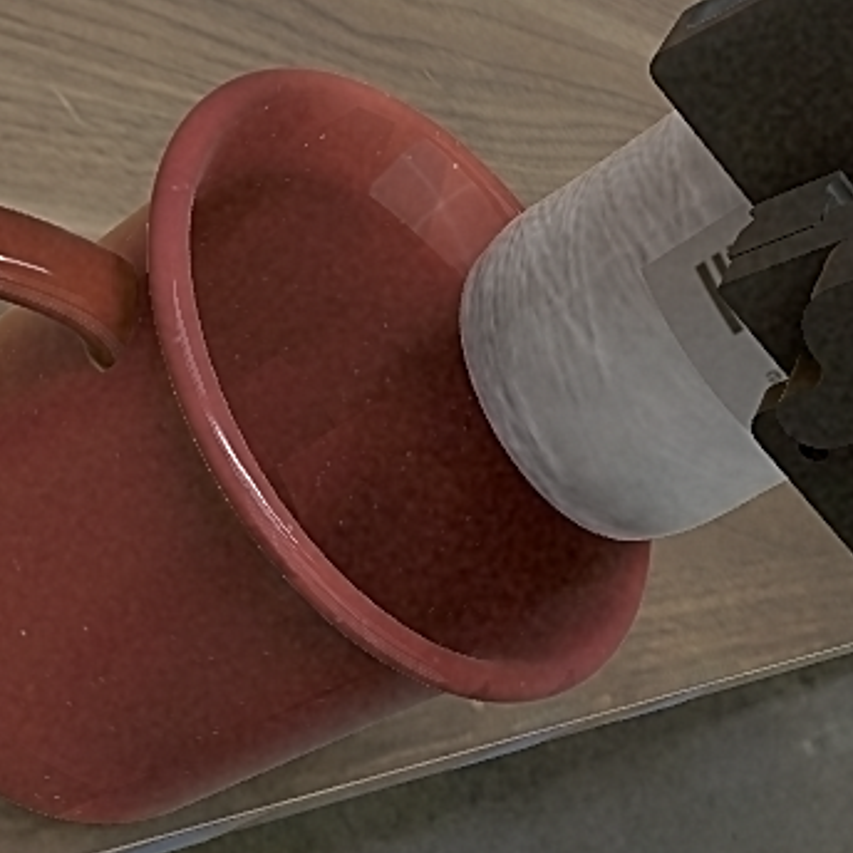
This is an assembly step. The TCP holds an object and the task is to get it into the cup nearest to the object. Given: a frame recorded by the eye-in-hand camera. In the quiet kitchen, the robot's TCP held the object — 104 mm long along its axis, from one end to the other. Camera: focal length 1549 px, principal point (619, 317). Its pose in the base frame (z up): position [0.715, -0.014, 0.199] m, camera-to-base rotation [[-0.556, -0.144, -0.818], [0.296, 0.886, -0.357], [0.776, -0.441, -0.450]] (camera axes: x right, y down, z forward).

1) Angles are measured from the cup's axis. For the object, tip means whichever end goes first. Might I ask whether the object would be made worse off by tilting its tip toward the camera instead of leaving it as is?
Yes
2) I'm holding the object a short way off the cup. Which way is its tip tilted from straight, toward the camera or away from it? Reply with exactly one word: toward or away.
toward
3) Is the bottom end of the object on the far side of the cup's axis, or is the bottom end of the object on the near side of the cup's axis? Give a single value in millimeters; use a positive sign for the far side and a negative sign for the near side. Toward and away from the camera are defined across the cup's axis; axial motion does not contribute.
10.0
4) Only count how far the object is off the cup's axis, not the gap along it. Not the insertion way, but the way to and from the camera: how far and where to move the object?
10.0 mm closer to the camera
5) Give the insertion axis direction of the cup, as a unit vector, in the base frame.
[0.00, 0.00, -1.00]
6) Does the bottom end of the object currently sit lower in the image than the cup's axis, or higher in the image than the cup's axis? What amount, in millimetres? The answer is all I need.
lower, 12.4 mm
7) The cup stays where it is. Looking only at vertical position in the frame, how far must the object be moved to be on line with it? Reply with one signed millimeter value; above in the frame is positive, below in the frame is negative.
+12.4 mm
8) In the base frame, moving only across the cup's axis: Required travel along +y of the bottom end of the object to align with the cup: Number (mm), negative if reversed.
-7.3
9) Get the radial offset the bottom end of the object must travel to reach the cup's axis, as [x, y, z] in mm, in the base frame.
[14.1, -7.3, 0.0]
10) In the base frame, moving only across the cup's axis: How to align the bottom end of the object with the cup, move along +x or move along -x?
+x
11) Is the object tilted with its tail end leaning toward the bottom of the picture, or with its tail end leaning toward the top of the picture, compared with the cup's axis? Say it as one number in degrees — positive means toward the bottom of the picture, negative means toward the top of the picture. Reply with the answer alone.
-1
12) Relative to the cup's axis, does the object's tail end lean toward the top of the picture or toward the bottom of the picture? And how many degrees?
up, 1°
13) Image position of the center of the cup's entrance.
(446, 360)
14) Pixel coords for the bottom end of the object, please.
(550, 403)
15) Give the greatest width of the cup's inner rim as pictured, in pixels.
641 px
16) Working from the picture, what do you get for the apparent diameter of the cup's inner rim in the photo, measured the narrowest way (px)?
355 px
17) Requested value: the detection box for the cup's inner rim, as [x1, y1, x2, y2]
[192, 86, 642, 662]
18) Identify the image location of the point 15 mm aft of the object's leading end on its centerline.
(634, 354)
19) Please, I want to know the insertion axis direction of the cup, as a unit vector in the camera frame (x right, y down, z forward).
[-0.78, 0.44, 0.45]
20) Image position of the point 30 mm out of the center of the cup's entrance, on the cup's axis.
(616, 260)
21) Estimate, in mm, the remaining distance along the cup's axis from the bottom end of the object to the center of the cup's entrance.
5.1 mm
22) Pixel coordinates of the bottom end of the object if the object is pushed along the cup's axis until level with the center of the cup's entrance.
(523, 418)
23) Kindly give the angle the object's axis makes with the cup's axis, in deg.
4°
